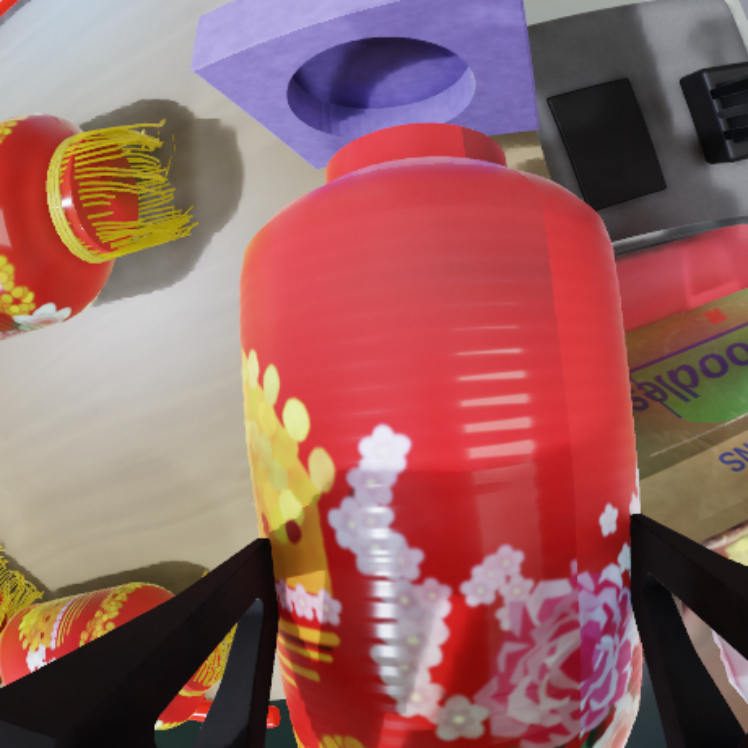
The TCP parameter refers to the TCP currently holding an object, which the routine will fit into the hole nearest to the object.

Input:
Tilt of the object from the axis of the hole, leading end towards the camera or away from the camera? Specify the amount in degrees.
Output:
away, 3 deg

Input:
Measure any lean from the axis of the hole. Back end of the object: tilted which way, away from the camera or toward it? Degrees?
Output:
Toward the camera, 3°

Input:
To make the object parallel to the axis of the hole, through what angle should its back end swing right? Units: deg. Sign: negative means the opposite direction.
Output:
-1

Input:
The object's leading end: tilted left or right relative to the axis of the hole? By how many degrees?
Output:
left, 1 deg

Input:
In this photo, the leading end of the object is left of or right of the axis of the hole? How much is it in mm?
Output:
right, 9.5 mm

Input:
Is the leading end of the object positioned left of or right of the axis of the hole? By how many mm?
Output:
right, 9.5 mm
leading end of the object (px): (416, 168)
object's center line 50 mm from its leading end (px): (430, 322)
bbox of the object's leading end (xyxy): [325, 120, 505, 205]
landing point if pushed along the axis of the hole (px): (410, 93)
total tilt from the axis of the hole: 3 deg
